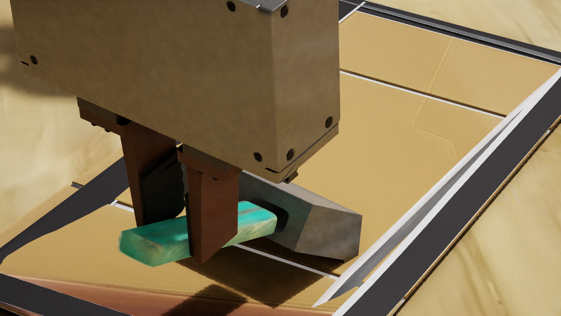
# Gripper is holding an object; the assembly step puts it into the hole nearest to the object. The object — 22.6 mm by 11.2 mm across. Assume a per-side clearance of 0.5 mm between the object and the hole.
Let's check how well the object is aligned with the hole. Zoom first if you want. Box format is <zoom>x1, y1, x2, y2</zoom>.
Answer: <zoom>160, 120, 340, 300</zoom>
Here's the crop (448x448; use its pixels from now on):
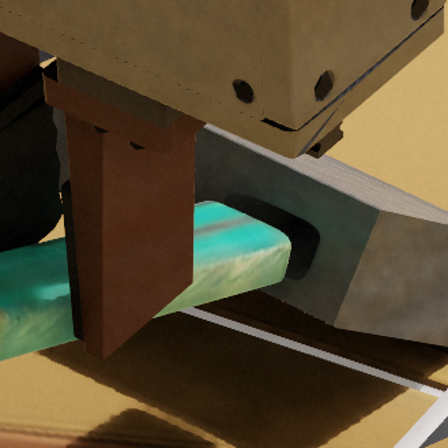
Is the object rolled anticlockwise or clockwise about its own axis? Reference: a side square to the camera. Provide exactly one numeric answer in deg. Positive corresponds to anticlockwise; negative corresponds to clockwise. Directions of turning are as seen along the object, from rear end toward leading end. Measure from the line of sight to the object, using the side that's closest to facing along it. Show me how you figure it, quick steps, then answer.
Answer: Across its leading end, its midline runs from (240, 265) to (253, 215)
Square to the camera, that would run from (253, 266) to (239, 213)
So it's rolled about 34° clockwise
=> -34
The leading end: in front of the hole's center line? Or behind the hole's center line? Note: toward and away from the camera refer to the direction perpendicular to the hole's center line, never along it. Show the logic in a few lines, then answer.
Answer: Leading end at (246, 240), hole at (265, 235)
Gap along the axis ≈ 2.4 mm
Pushed straight in, it lands at (252, 241)
Its miss has a component of 11.7 px away from the viewer
Scale that way ≈ 4.43 px/mm
Offset = 11.7 / 4.43 = 2.6 mm
=> Behind
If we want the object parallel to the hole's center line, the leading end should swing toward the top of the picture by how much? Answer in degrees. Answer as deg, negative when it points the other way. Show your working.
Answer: Leading end at (246, 240)
50 mm back along its center line: (95, 280)
If it were straight, that would be at (115, 214)
The difference has a component of 69.1 px toward the bottom of the picture
At about 5.4 px/mm, that's 69.1 / 5.4 = 12.8 mm
Its rear end leans asin(12.8 / 50) = 15° that way, so its leading end points toward the top of the picture
=> -15
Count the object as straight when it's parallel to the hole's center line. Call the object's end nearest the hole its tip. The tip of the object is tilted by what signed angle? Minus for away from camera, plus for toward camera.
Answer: +3°
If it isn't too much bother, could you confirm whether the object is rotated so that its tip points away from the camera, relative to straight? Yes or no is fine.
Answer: No
